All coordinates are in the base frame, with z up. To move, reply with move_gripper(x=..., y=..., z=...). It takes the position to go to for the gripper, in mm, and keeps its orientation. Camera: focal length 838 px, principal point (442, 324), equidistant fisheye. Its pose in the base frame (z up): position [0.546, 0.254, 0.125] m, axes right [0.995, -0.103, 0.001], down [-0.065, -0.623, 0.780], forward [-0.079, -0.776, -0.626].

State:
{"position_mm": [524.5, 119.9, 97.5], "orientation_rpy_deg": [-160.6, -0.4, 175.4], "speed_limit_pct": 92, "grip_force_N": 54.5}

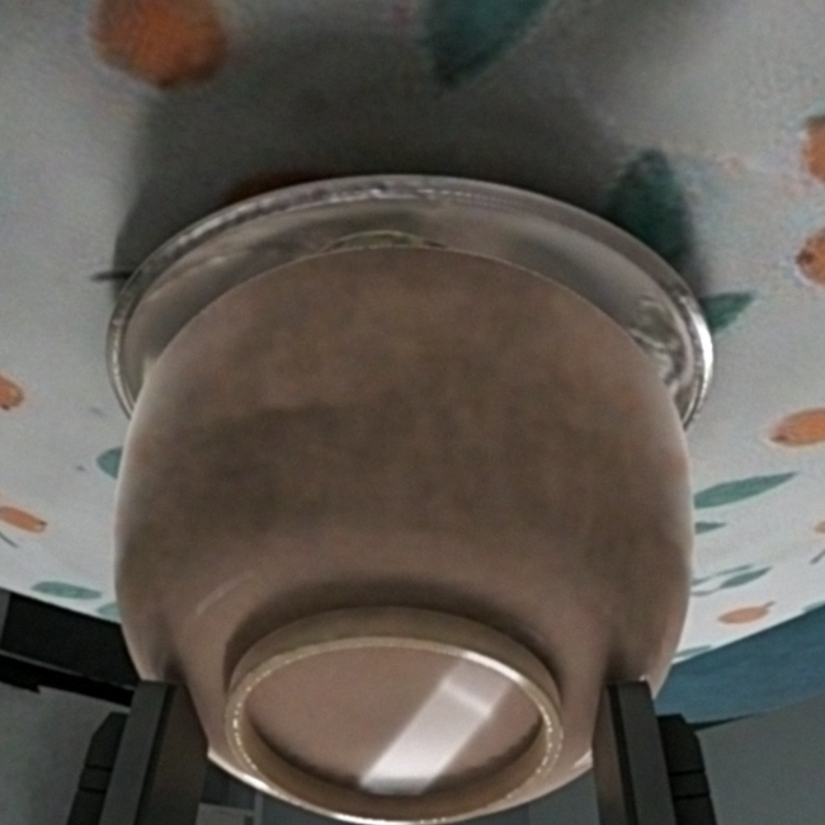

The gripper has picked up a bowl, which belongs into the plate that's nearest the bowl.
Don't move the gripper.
move_gripper(x=524.5, y=119.9, z=97.5)

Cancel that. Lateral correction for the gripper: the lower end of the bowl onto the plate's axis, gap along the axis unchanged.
move_gripper(x=523.8, y=113.9, z=97.5)
